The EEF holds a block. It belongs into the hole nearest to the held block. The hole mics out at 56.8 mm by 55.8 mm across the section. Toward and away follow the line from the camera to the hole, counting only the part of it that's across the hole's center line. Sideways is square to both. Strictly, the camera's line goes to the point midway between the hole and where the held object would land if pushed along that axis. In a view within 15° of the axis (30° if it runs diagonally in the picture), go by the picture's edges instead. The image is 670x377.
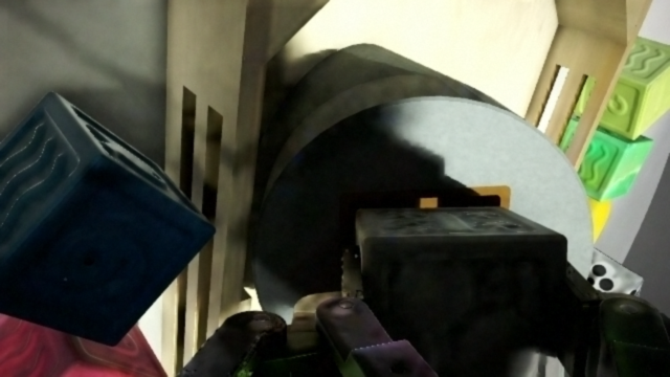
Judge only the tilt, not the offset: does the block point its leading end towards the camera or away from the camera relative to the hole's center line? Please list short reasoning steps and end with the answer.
If it were straight, the block would be seen about 33° from end-on
It's seen about 19° from end-on
Its rear end leans 33 - 19 = 14° towards the camera, so its leading end points away from the camera
Answer: Away
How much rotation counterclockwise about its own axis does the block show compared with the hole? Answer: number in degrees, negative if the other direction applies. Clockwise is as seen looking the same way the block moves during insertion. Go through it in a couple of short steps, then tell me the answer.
Across its leading end, its midline runs from (356, 282) to (503, 280)
Matched to the hole, that would run from (356, 284) to (503, 278)
So it's rolled about 1° clockwise
Answer: -1
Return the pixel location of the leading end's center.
(429, 281)
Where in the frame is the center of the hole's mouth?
(423, 266)
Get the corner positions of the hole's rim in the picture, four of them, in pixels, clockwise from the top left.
(348, 201), (501, 194), (490, 325), (352, 331)
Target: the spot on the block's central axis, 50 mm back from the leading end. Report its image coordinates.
(461, 334)
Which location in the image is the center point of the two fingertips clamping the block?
(443, 271)
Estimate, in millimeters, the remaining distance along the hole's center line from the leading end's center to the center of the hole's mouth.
11.8 mm
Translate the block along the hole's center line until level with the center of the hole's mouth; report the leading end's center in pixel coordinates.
(423, 265)
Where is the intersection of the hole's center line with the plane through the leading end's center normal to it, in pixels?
(429, 282)
